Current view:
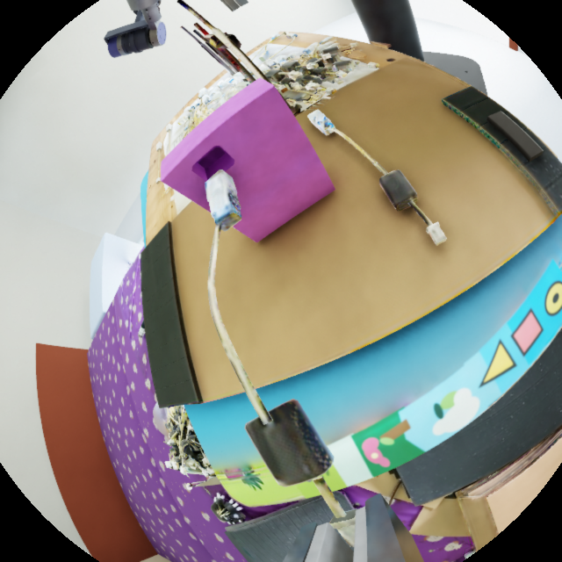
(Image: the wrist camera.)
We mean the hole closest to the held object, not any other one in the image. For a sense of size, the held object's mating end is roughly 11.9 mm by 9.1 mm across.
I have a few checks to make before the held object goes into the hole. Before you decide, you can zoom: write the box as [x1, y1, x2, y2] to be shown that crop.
[130, 120, 260, 250]
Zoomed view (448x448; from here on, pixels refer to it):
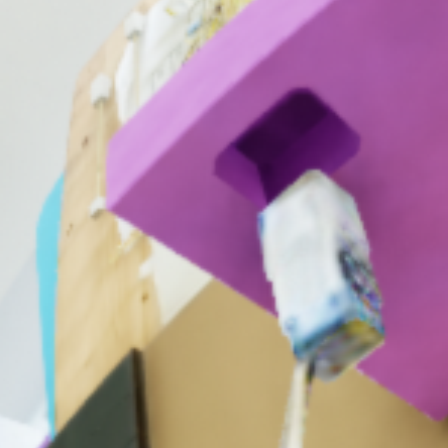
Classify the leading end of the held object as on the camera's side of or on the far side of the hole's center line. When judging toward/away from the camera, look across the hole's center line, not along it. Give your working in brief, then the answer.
Leading end at (303,207), hole at (287,154)
Gap along the axis ≈ 5.8 mm
Pushed straight in, it lands at (297,185)
Its miss has a component of 32.7 px away from the camera
Scale that way ≈ 5.71 px/mm
Offset = 32.7 / 5.71 = 5.7 mm
So: Far side
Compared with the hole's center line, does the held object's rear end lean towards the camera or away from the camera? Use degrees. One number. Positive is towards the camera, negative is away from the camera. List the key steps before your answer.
If it were straight, the held object would be seen about 36° from end-on
It's seen about 34° from end-on
Its rear end leans 36 - 34 = 2° towards the camera, so its leading end points away from the camera
So: 2
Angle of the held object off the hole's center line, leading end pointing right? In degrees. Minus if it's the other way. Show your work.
Leading end at (303,207)
30 mm back along its center line: (347,350)
If it were straight, that would be at (352,353)
The difference has a component of 4.3 px left
At about 8.87 px/mm, that's 4.3 / 8.87 = 0.5 mm
Its rear end leans asin(0.5 / 30) = 1° that way, so its leading end points right
So: 1
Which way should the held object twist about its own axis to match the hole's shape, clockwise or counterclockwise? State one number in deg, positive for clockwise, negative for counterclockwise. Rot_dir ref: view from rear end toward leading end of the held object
1
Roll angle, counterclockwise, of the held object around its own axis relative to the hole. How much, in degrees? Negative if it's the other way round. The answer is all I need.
1
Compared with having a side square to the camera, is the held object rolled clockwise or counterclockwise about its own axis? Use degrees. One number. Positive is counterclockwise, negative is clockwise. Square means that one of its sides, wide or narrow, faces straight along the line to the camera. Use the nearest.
30
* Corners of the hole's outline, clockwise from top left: (204,167), (301,80), (368,144), (276,221)
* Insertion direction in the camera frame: [-0.36, -0.83, 0.43]
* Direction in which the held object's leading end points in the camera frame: [-0.34, -0.82, 0.45]
